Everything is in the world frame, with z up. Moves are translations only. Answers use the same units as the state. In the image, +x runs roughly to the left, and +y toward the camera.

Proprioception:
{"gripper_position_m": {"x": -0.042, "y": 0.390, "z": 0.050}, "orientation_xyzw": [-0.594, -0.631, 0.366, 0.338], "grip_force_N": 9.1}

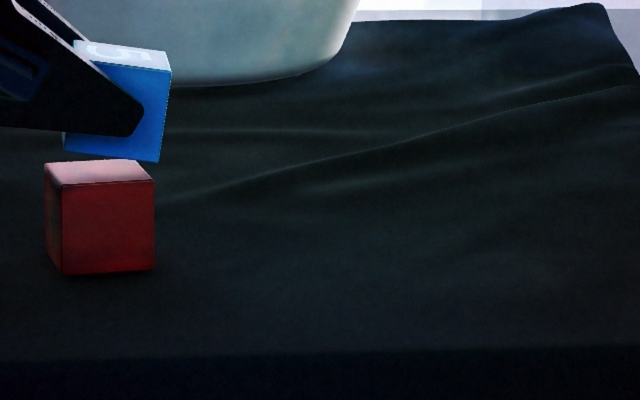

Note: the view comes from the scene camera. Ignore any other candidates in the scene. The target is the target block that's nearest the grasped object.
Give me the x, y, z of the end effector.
{"x": -0.042, "y": 0.390, "z": 0.050}
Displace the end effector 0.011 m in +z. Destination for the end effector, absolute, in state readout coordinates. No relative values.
{"x": -0.042, "y": 0.390, "z": 0.061}
